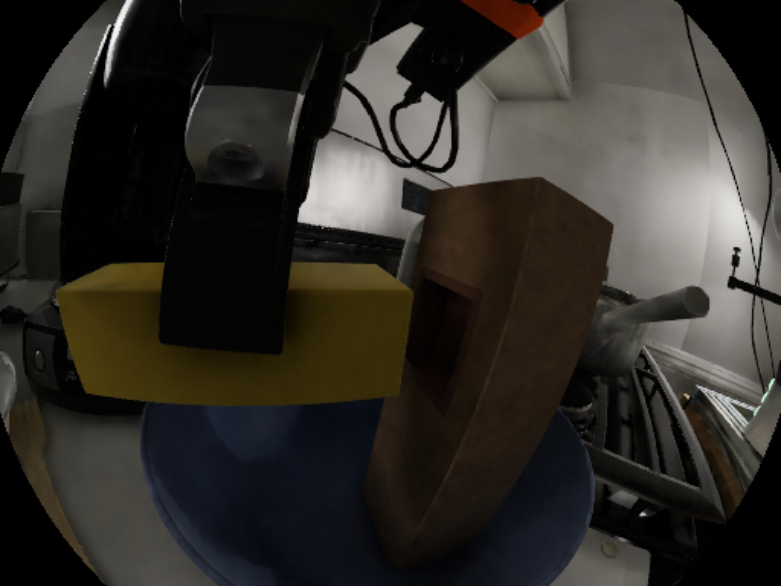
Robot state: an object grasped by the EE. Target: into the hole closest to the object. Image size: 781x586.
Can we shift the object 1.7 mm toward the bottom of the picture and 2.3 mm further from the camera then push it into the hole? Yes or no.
No. Tilt the object's rear end 7° toward the top of the picture, pivoting on its leading end. Turn it 3° anticlockwise, as seen from its rear end. Then make that move, and push it straight in.
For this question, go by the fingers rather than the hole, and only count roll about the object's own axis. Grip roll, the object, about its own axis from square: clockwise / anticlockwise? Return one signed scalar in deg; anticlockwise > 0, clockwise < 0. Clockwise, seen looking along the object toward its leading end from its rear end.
-18
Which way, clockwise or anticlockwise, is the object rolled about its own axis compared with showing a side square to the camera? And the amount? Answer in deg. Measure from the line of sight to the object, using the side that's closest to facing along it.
Clockwise, 24°
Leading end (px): [387, 324]
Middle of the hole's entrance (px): [432, 334]
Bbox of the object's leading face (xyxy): [369, 263, 415, 396]
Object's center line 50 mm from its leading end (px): [187, 327]
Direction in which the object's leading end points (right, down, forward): [0.94, 0.00, 0.35]
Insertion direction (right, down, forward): [0.93, 0.12, 0.35]
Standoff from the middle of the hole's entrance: 14.8 mm
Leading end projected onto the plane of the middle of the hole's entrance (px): [437, 328]
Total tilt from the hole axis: 7°
